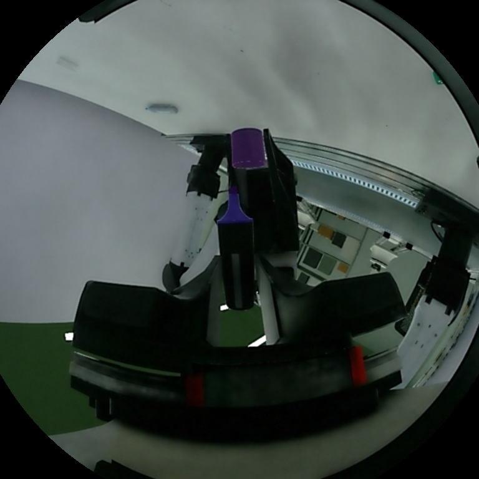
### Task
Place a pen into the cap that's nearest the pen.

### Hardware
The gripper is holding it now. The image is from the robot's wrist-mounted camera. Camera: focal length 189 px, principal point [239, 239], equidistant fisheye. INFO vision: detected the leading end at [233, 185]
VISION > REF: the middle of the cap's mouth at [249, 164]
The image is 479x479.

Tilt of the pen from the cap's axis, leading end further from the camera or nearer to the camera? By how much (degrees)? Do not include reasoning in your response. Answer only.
8° nearer
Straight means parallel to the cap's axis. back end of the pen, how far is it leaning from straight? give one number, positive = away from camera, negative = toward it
+8°
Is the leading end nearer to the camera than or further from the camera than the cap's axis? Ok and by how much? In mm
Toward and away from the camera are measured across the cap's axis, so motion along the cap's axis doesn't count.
Can't tell exactly from this view: probably between 9 mm nearer and 1 mm further. A closer look or another angle would help.
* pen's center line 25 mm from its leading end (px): [234, 218]
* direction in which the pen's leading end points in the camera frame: [-0.05, -0.98, -0.17]
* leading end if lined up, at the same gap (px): [250, 186]
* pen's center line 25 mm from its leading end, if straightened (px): [234, 218]
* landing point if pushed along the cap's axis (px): [232, 164]
